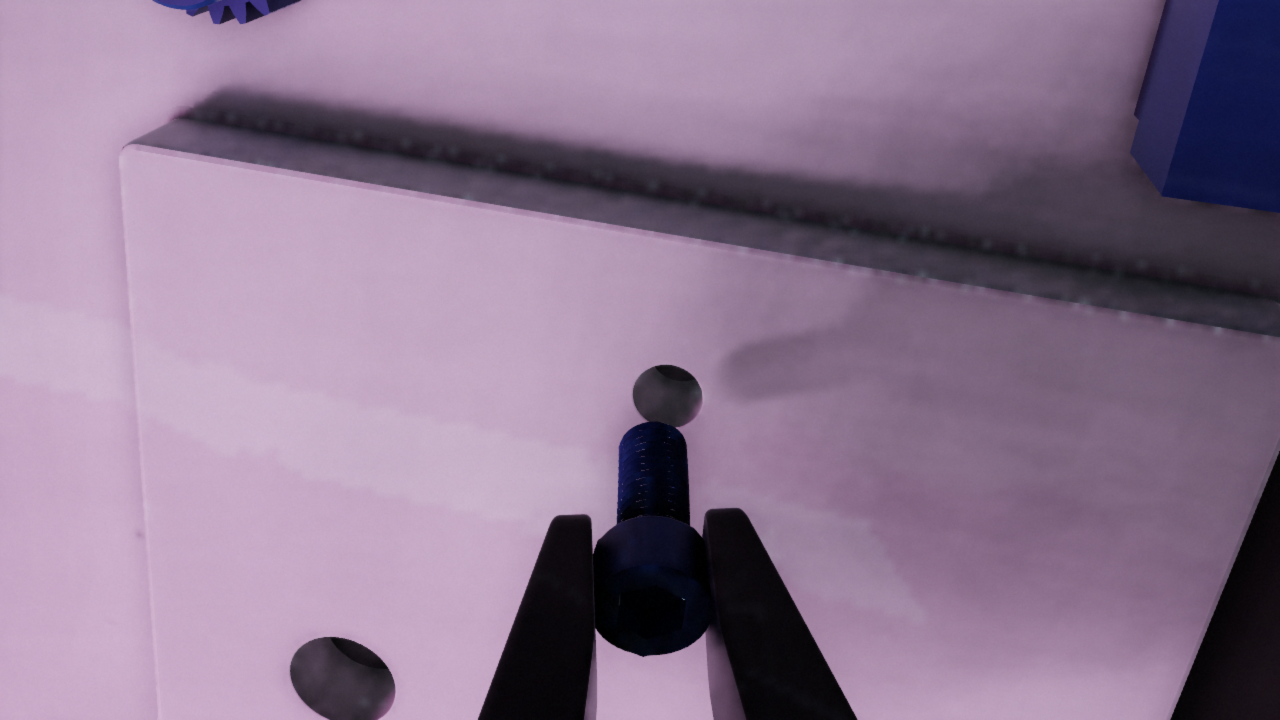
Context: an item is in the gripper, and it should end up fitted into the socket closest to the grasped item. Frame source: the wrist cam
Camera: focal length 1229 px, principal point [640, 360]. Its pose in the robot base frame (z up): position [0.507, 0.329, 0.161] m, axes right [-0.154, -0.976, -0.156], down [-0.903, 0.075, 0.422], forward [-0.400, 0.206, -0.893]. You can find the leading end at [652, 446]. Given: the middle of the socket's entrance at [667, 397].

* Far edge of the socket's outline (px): [658, 426]
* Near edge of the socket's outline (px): [676, 367]
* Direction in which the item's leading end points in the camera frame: [0.01, -0.53, 0.85]
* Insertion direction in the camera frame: [0.16, -0.42, 0.89]
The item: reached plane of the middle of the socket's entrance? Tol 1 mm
No
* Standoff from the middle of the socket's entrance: 12 mm
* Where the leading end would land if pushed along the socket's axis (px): [666, 401]
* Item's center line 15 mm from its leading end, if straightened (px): [632, 511]
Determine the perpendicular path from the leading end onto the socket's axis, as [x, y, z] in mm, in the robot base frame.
[0.6, -0.2, 0.0]
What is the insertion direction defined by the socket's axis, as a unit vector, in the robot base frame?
[0.00, 0.00, -1.00]
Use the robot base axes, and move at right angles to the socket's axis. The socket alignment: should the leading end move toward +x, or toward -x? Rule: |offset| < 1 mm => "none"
none
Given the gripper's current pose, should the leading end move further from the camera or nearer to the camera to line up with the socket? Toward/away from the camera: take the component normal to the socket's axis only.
Nearer
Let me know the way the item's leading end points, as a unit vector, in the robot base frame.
[0.14, 0.13, -0.98]
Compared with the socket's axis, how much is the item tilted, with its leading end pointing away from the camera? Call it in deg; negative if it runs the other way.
-5
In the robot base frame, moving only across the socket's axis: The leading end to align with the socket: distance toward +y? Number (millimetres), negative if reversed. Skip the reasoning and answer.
0
